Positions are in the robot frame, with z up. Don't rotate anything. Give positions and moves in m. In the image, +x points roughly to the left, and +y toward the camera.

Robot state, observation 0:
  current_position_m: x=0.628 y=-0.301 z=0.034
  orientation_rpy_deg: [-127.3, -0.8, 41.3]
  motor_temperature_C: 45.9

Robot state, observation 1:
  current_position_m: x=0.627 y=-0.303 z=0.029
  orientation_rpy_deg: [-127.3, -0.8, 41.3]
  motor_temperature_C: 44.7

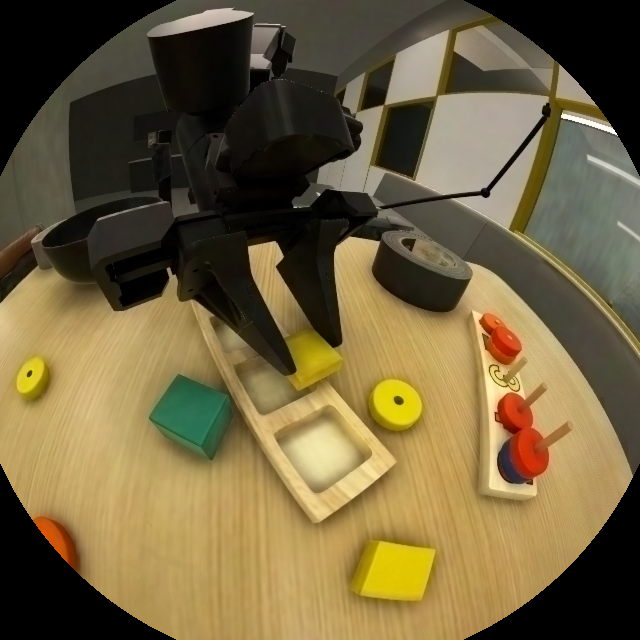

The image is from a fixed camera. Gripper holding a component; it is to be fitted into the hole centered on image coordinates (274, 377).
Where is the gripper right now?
x=0.627 y=-0.303 z=0.029

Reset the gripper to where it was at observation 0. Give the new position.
x=0.628 y=-0.301 z=0.034

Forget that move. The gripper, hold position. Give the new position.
x=0.627 y=-0.303 z=0.029

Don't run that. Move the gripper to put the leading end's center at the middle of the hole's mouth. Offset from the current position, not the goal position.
x=0.018 y=0.009 z=-0.006
